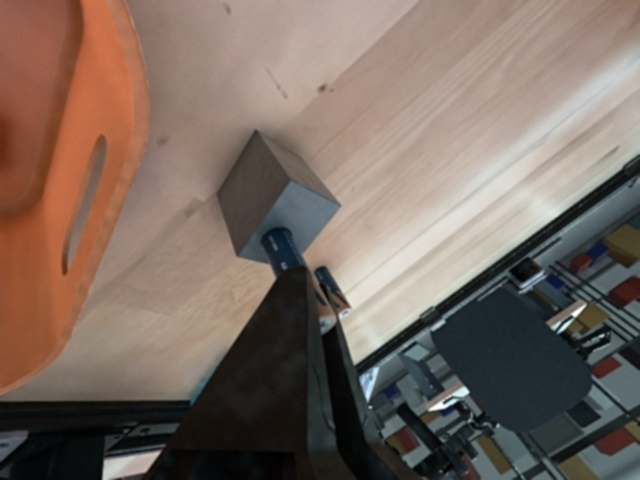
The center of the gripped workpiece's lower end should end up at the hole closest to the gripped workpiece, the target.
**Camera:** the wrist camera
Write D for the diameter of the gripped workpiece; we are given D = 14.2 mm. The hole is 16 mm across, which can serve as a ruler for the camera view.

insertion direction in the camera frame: [-0.42, -0.64, 0.65]
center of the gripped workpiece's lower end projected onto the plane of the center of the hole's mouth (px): (275, 237)
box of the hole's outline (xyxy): [259, 226, 292, 252]
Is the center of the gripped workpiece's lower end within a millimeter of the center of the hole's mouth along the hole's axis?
yes
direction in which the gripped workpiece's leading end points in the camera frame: [-0.41, -0.64, 0.64]
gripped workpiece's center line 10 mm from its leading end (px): (282, 253)
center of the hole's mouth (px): (276, 240)
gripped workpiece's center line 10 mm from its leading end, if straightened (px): (282, 252)
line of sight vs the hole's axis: 45°
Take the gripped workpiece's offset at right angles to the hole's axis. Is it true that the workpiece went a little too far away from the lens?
No
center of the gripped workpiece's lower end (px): (275, 238)
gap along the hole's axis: 0.6 mm
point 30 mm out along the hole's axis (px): (300, 288)
